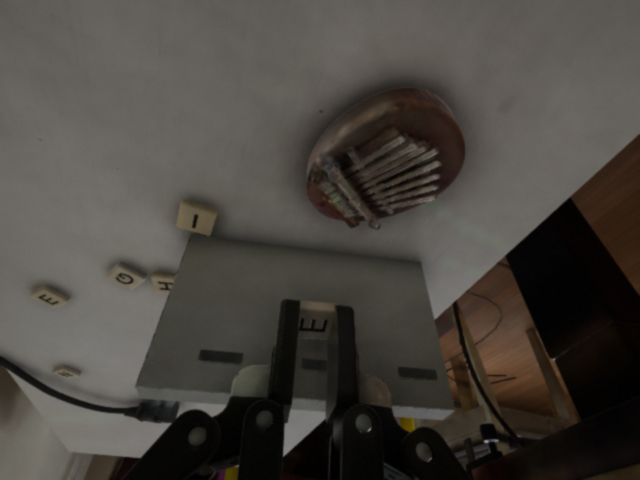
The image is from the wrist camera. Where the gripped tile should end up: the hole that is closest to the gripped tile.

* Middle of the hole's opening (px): x=322, y=365
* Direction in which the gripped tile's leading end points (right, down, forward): [-0.15, 0.77, 0.62]
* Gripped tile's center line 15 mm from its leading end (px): x=314, y=312
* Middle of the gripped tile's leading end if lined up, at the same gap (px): x=331, y=341
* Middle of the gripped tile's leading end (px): x=309, y=335
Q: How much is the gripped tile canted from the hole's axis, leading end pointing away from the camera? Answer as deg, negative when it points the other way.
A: -7
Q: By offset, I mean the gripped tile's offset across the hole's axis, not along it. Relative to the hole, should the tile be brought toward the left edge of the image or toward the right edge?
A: It should be brought toward the right edge.
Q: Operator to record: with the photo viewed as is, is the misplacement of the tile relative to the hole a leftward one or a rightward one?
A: Leftward
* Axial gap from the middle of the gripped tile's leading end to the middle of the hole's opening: 24 mm
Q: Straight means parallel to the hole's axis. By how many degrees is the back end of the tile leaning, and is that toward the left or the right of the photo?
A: 3°, toward the left.
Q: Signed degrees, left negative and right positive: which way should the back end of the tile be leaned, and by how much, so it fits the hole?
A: +3°
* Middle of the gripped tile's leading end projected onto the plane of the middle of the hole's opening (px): x=302, y=359
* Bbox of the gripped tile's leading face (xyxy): [286, 329, 331, 341]
